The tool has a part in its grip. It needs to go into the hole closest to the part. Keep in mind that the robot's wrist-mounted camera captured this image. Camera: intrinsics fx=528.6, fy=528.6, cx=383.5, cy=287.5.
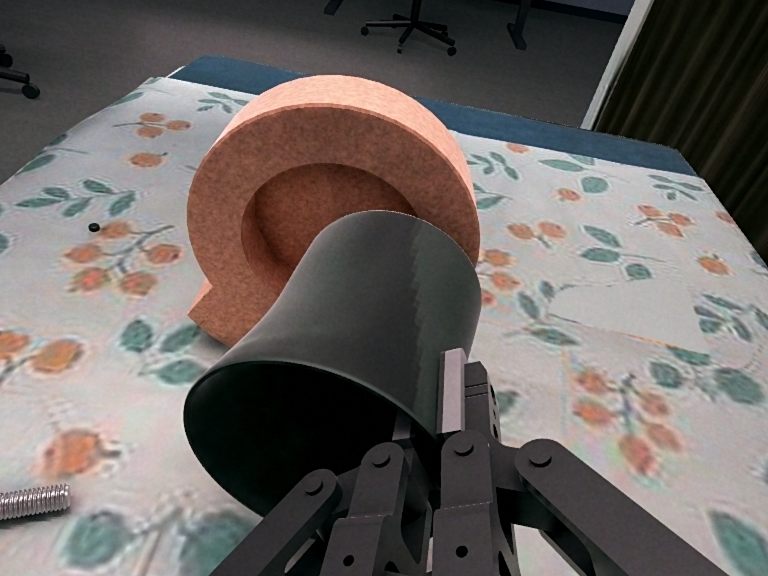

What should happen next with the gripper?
Tilt the part's rear end 12 deg right, pivoting on its leading end. Shift the part 28.8 mm left and 8.6 mm to the near side. Then guide it straight in.

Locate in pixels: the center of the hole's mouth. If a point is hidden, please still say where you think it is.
[333, 248]

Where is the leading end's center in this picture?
[390, 290]

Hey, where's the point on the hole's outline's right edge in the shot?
[423, 261]

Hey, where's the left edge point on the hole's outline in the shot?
[240, 234]

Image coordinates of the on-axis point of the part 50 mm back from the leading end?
[358, 365]

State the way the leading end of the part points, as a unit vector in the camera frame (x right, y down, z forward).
[0.26, -0.57, 0.78]

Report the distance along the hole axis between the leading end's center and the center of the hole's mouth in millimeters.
13.9 mm

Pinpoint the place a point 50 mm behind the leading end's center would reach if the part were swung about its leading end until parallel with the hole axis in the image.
[384, 373]

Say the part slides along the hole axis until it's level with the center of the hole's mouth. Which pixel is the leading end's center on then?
[392, 271]
